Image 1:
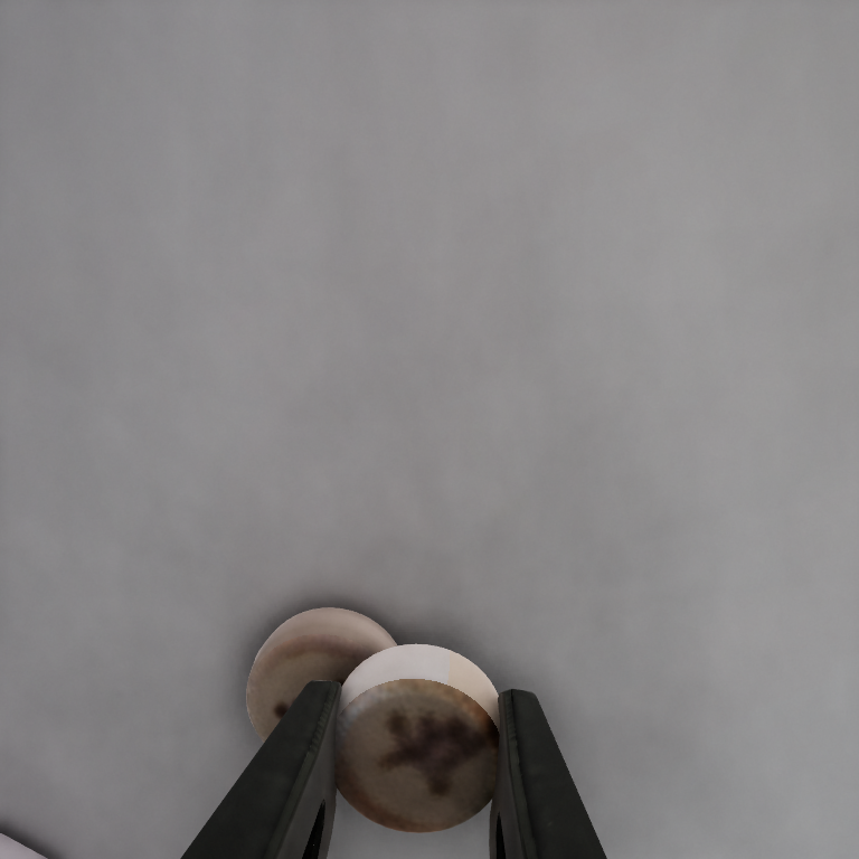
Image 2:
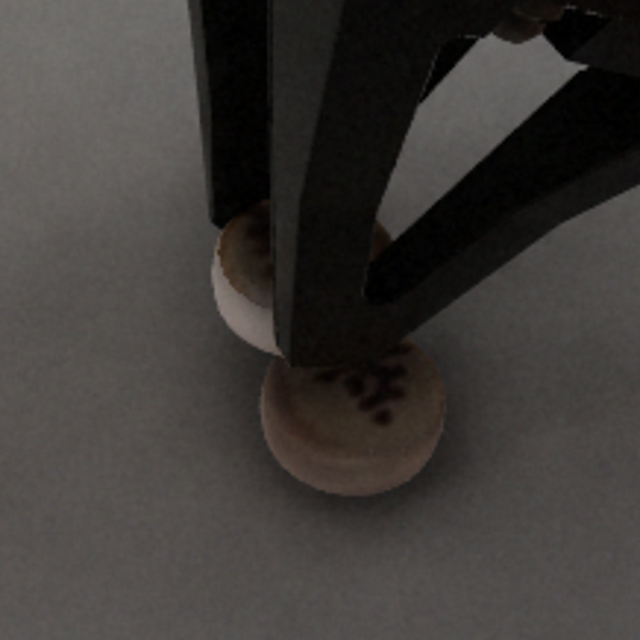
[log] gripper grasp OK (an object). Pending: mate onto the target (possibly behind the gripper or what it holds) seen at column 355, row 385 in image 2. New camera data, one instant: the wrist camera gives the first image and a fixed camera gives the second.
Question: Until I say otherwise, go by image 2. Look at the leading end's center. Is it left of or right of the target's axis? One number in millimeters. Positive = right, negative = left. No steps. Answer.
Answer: -8.6
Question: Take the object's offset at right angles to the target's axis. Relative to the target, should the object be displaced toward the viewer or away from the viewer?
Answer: Toward the viewer
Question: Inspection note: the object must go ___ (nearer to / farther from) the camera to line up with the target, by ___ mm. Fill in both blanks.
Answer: Nearer to, 13.4 mm
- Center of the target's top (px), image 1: (322, 707)
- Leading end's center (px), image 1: (419, 715)
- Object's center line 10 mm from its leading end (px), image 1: (415, 761)
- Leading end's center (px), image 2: (303, 296)
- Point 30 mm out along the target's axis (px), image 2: (374, 230)
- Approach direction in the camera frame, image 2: [-0.08, 0.59, 0.81]
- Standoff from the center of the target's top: 2.9 mm
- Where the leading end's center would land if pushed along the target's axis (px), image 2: (302, 310)
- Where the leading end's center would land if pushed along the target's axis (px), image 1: (420, 703)
